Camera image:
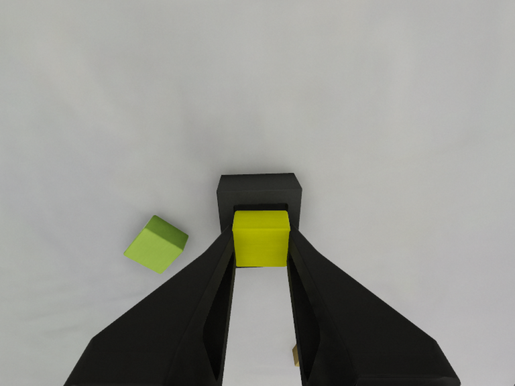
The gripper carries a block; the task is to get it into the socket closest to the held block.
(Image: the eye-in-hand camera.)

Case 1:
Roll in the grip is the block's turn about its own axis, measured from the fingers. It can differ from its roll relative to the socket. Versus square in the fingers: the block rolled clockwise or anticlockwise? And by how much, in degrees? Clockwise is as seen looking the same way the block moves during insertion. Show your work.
Across its leading end, its midline runs from (236, 229) to (286, 229)
Square in the fingers, that would run from (236, 229) to (286, 229)
So it's rolled about 0°
=> 0 degrees
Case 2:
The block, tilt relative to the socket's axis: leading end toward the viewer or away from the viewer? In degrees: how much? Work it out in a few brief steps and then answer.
Leading end at (261, 229)
10 mm back along its center line: (261, 242)
If it were straight, that would be at (262, 240)
The difference has a component of 1.9 px away from the viewer
At about 1.5 px/mm, that's 1.9 / 1.5 = 1.3 mm
Its tail end leans asin(1.3 / 10) = 7° that way, so its leading end points toward the viewer
=> Toward, 7 degrees
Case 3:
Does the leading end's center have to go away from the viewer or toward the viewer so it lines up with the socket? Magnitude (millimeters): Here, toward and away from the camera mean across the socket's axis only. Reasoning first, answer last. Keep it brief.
Leading end at (261, 229), socket at (261, 226)
Gap along the axis ≈ 2.5 mm
Pushed straight in, it lands at (260, 226)
Its miss has a component of 0.1 px toward the viewer
Scale that way ≈ 1.42 px/mm
Offset = 0.1 / 1.42 = 0.1 mm
=> Away, 0.1 mm
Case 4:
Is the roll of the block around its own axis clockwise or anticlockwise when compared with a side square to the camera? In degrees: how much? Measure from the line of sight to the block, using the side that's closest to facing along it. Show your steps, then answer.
Across its leading end, its midline runs from (236, 229) to (286, 229)
Square to the camera, that would run from (236, 229) to (286, 229)
So it's rolled about 0°
=> 0 degrees
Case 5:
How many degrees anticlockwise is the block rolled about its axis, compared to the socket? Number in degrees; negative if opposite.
0
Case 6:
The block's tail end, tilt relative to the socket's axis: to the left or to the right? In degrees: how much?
Left, 4 degrees
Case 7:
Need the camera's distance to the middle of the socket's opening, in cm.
12.5 cm
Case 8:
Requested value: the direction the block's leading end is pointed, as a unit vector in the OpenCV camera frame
[0.01, -0.56, 0.83]
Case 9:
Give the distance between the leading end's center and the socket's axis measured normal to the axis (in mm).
0.1 mm
